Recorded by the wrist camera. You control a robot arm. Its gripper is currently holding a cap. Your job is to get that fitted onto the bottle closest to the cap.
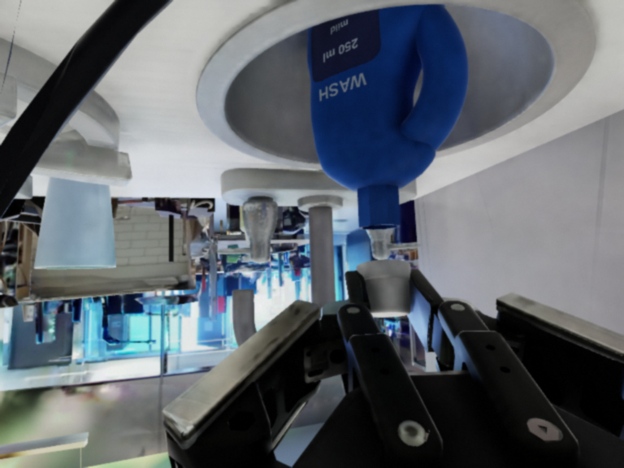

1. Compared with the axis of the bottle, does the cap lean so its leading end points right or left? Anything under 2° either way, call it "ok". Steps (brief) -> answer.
Leading end at (382, 266)
20 mm back along its center line: (386, 308)
If it were straight, that would be at (385, 308)
The difference has a component of 0.8 px right
At about 2.19 px/mm, that's 0.8 / 2.19 = 0.4 mm
Its rear end leans asin(0.4 / 20) = 1° that way, so its leading end points left
Final answer: ok
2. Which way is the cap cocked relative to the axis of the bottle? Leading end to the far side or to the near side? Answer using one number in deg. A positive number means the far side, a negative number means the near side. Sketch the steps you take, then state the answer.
If it were straight, the cap would be seen about 89° from end-on
It's seen about 76° from end-on
Its rear end leans 89 - 76 = 13° to the near side, so its leading end points to the far side
Final answer: 13
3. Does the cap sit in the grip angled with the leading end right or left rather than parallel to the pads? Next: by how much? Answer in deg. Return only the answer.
Right, 1°
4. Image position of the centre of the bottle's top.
(379, 227)
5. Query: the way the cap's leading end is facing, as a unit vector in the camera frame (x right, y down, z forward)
[-0.01, -0.94, 0.33]
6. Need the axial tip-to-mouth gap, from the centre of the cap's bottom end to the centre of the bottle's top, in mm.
18.1 mm
